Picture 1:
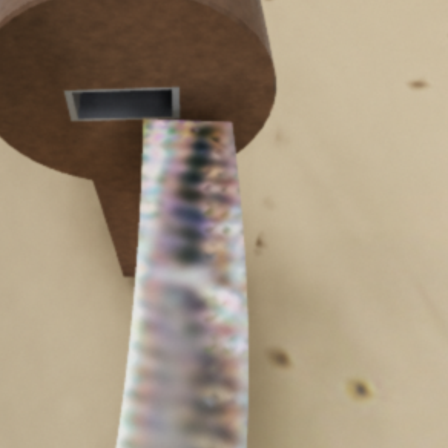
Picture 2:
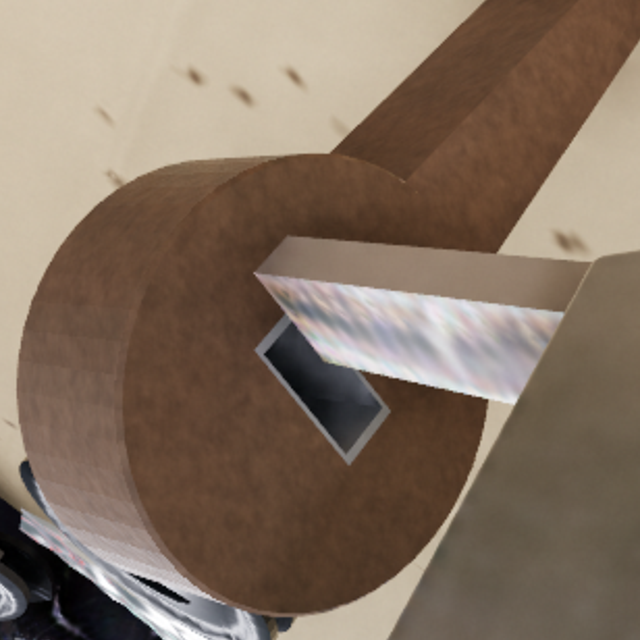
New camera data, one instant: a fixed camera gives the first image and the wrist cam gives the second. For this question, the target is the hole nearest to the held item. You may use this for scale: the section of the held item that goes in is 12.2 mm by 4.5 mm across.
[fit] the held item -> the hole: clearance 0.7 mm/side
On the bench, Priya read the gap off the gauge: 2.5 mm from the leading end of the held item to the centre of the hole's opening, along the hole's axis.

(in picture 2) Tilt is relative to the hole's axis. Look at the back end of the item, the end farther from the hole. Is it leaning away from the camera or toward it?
Toward it
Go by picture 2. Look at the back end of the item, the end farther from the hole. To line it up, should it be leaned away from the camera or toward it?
Away
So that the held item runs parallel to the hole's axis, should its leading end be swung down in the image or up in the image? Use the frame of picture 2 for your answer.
down
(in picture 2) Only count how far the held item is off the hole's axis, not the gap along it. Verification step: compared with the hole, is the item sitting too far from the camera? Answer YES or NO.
NO
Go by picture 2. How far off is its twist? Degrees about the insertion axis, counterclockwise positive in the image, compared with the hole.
+2.4
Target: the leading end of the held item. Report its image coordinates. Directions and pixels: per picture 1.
(187, 127)
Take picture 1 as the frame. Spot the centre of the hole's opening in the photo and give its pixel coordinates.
(123, 104)
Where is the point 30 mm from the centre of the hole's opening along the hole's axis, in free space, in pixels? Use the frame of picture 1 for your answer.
(106, 317)
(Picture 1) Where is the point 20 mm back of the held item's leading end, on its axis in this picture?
(189, 259)
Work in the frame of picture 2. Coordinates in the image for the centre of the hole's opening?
(325, 381)
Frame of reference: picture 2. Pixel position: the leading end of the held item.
(301, 298)
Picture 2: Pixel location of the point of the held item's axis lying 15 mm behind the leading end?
(397, 315)
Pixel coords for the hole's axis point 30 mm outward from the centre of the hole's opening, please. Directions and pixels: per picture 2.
(552, 411)
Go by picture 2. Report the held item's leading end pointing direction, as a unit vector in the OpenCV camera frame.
[-0.63, 0.00, 0.78]
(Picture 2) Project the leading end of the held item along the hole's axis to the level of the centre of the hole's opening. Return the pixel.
(285, 297)
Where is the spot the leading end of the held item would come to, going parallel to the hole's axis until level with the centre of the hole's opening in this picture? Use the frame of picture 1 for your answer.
(187, 112)
